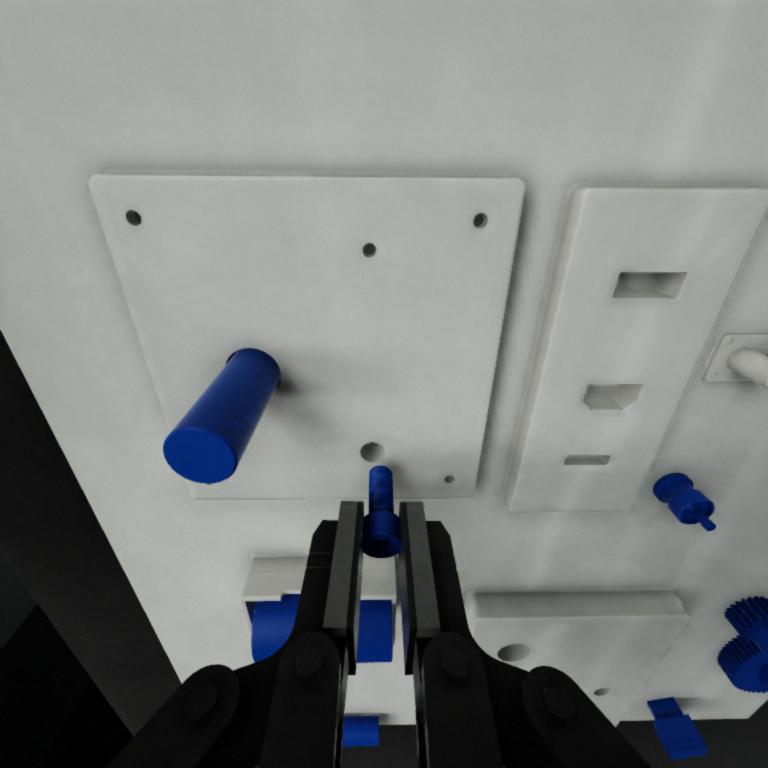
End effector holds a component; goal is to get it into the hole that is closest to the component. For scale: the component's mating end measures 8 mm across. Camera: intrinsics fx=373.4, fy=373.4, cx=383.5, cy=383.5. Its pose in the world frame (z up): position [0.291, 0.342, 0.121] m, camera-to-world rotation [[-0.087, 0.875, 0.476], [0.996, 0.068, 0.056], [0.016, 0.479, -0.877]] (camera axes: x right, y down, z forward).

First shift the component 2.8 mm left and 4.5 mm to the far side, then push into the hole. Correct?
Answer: Not yet. That move goes the wrong way. Tilt the component's back end 6.0 degrees to the near side, pivoting on its leading end. Shift the component 2.8 mm left and 4.5 mm to the near side. Then slide it straight in.
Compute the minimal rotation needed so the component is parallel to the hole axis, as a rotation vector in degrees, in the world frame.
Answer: [1, -6, 0]
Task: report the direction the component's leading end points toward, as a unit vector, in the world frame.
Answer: [-0.10, -0.01, -0.99]
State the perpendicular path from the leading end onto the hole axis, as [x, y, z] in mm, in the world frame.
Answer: [-4.2, -3.2, 0.0]
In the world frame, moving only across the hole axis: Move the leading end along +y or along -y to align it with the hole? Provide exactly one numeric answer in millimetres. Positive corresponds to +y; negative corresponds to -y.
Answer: -3.2
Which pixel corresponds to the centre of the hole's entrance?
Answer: [372, 452]
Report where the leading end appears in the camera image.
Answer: [380, 472]
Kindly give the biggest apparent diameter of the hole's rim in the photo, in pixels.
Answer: 25 px
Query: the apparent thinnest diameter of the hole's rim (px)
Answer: 19 px
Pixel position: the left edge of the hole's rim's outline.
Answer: [360, 452]
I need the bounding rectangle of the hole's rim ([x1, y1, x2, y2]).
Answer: [360, 442, 385, 462]
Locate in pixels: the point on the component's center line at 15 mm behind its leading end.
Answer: [381, 508]
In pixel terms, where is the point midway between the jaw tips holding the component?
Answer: [381, 540]
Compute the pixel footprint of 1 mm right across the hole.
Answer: 2.8
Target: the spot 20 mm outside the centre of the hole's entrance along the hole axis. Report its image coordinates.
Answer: [372, 493]
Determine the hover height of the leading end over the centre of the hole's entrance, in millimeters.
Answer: 5.7 mm
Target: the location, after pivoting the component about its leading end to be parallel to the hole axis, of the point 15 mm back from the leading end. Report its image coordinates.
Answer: [381, 505]
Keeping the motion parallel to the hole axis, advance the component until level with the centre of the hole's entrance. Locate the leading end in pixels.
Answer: [380, 462]
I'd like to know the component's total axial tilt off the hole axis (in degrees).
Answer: 6.0 degrees
